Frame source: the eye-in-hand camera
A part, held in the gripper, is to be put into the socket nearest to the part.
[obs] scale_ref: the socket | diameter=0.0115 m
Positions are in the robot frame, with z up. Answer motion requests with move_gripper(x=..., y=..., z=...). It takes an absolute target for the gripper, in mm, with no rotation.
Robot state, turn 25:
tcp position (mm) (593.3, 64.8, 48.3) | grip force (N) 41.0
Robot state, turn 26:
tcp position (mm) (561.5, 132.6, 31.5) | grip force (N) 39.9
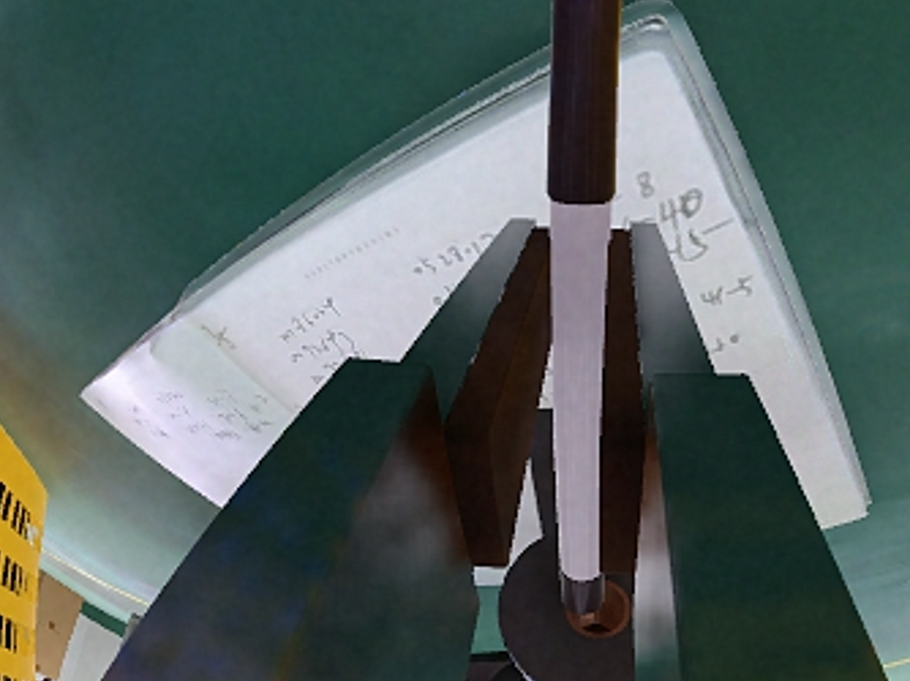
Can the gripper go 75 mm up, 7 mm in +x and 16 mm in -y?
move_gripper(x=568.5, y=116.6, z=106.5)
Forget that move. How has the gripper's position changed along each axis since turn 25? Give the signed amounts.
(-31.8, 67.8, -16.8)
